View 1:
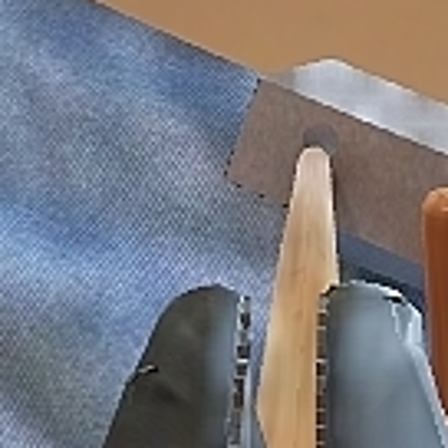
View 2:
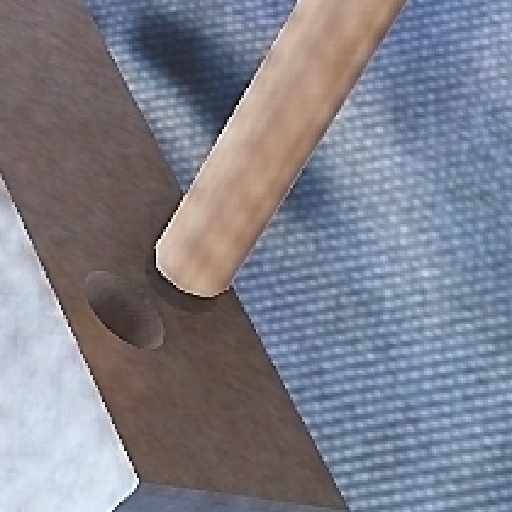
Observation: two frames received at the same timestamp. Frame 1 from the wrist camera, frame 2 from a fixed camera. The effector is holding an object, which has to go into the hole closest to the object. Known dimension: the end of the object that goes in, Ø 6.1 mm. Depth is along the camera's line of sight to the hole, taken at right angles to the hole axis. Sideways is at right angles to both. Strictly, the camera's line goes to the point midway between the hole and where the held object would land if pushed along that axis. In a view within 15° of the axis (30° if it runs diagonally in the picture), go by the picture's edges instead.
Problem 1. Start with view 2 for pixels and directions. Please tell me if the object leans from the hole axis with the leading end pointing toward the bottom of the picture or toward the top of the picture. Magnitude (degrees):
13 degrees down

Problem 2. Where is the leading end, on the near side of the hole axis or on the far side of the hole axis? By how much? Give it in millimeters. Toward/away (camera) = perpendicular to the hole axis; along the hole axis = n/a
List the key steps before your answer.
View 2: leading end at [184, 280], hole at [124, 309]
View 1: leading end at [313, 162], hole at [320, 140]
Let g be the gap along the axis, d the offset away from view 2's camera, and s the offset downward in view 2
s ≈ 1.4 mm
In view 2 it looks 4.4 mm out along the axis: 0.86 g + 0.51 d = 4.4
In view 1 it looks 3.1 mm across the axis (down is positive): 0.99 d - 0.13 s = 3.1
Solving: g = 3.2 mm, d = 3.3 mm
Final answer: 3.3 mm to the far side
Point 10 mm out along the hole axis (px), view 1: [307, 146]
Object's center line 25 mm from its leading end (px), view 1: [313, 180]
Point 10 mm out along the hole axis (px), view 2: [214, 220]
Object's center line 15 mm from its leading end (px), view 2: [288, 107]
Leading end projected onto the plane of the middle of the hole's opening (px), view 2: [156, 307]
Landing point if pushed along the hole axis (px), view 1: [318, 160]
